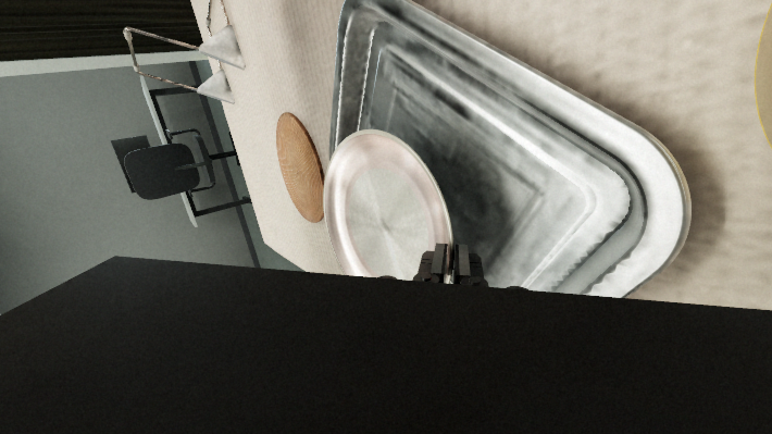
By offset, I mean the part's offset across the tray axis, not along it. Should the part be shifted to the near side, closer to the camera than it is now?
Yes
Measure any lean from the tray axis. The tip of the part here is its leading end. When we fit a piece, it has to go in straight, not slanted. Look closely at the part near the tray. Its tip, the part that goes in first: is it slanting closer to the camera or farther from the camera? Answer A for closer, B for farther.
B
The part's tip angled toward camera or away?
away
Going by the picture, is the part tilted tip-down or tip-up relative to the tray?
tip-down
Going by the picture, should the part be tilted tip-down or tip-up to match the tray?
tip-up
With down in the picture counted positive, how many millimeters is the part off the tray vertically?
22.4 mm
